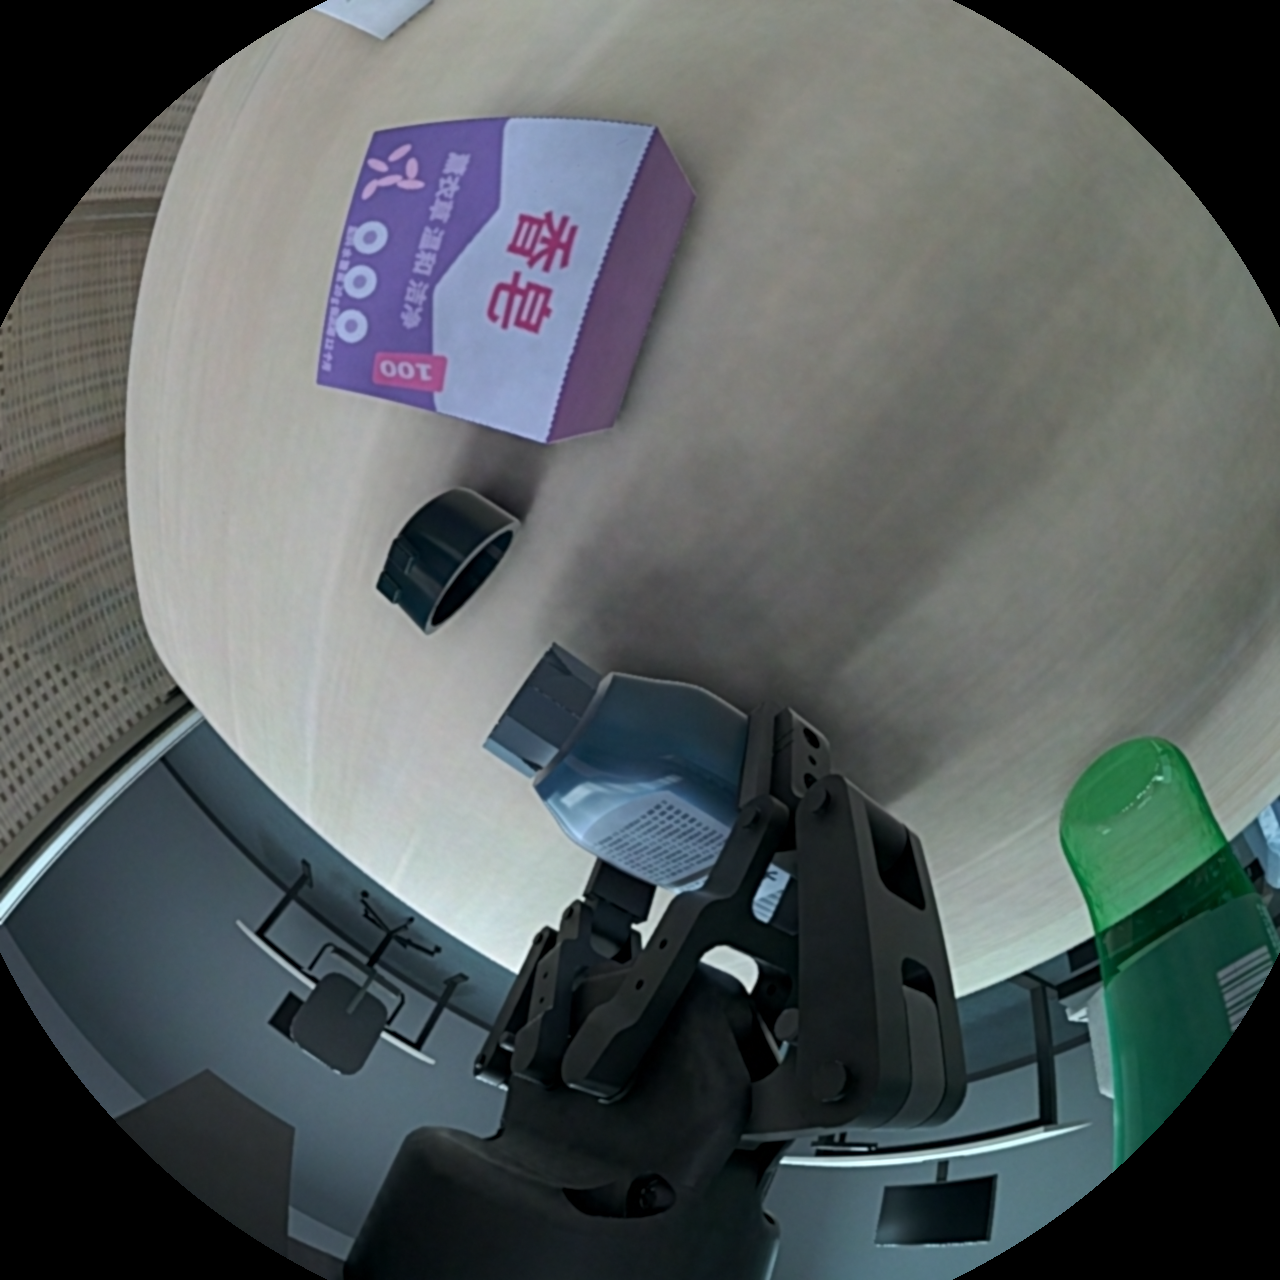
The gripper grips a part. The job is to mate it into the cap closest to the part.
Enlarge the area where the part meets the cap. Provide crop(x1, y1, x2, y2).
crop(260, 530, 800, 1070)
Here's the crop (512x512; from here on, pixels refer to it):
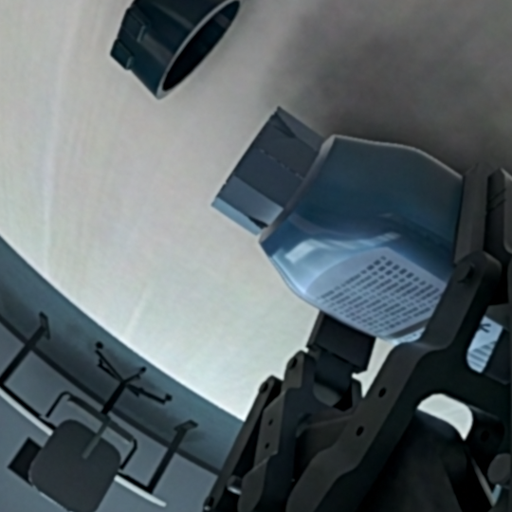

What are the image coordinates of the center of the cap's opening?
[201, 45]

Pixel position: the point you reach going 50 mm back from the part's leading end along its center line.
[379, 246]

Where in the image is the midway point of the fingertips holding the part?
[421, 240]

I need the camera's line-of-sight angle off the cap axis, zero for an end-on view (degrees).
78°

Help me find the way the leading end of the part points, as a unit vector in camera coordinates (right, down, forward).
[-0.79, -0.59, -0.16]

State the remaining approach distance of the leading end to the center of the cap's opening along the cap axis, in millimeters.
30 mm

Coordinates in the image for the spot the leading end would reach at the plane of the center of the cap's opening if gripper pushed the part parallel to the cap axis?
[166, 87]

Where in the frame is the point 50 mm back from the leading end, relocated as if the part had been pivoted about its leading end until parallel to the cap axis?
[373, 256]

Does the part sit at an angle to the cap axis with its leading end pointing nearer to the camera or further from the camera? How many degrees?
nearer, 1°

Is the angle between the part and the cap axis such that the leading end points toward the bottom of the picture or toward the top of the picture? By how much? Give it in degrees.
down, 4°

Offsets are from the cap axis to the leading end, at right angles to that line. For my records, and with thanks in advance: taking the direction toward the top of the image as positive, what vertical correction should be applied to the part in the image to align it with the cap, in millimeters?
+16 mm

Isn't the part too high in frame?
No
